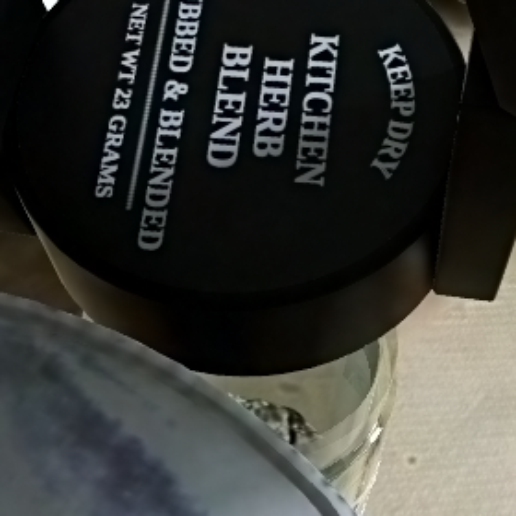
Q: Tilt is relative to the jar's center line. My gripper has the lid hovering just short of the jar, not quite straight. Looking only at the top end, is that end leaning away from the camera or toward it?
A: Toward the camera.
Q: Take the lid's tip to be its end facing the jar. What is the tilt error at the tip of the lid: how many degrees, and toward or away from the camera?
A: 10° away from the camera
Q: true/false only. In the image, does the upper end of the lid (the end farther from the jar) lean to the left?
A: true
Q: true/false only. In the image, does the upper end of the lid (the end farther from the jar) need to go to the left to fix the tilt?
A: false
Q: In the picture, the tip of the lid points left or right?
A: right
